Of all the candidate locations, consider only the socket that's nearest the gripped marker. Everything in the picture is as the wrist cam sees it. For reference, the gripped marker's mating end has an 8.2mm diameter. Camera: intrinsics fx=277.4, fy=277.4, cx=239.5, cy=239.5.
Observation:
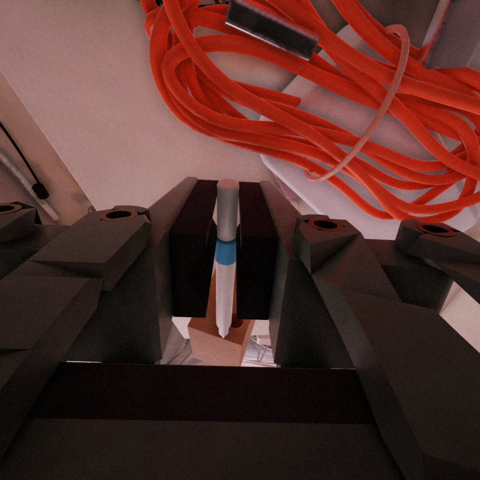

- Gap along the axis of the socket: 6 mm

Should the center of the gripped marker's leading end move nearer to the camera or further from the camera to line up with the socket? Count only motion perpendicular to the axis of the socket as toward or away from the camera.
Further
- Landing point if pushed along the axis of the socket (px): [223, 341]
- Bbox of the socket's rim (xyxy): [227, 313, 243, 327]
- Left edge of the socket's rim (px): [227, 320]
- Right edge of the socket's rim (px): [243, 320]
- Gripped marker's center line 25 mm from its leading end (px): [224, 313]
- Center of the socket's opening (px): [235, 320]
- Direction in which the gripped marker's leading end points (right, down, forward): [-0.06, 0.73, 0.68]
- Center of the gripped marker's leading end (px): [223, 337]

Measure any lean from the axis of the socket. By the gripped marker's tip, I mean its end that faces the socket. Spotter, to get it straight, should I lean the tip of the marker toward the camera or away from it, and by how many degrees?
Away from the camera, 5°

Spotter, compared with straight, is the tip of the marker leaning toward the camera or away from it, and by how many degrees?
Toward the camera, 5°
